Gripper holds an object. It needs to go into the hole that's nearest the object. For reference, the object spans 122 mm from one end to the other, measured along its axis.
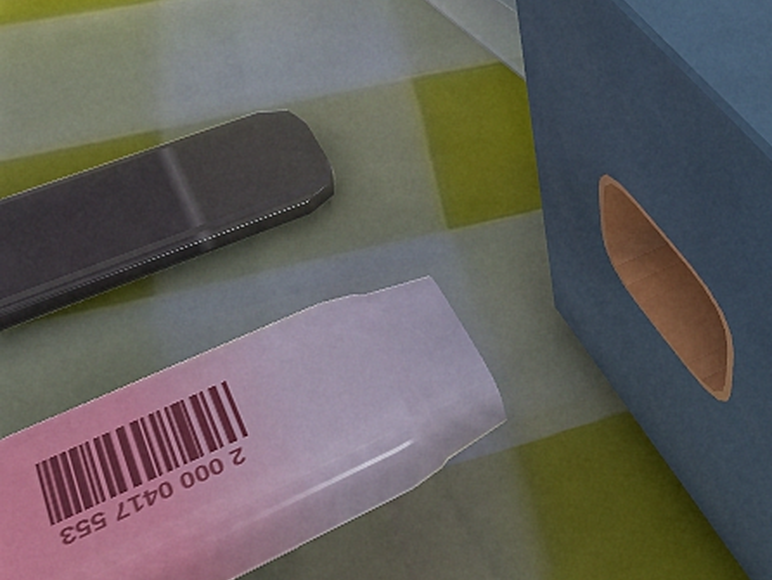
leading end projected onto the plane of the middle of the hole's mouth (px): x=663, y=258
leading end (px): x=466, y=346
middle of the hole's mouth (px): x=662, y=286
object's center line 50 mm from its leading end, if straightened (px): x=33, y=540
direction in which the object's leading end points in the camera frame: [0.86, -0.41, 0.30]

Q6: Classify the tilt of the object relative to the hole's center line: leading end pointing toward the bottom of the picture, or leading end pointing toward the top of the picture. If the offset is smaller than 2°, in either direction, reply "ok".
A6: ok

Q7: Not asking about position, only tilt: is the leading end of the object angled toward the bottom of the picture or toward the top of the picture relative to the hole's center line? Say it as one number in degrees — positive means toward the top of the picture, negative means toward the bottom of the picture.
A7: 1

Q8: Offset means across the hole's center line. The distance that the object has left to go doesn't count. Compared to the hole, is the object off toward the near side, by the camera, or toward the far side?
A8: Toward the near side, 5.0 mm.

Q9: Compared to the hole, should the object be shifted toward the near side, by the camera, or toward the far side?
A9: Toward the far side, 5.0 mm.
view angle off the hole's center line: 70°

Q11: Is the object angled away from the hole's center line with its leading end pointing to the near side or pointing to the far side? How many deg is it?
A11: near side, 2°

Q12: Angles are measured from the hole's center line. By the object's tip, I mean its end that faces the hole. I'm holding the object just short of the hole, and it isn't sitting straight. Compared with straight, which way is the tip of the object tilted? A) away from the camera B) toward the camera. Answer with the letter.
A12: B
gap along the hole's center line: 27.7 mm
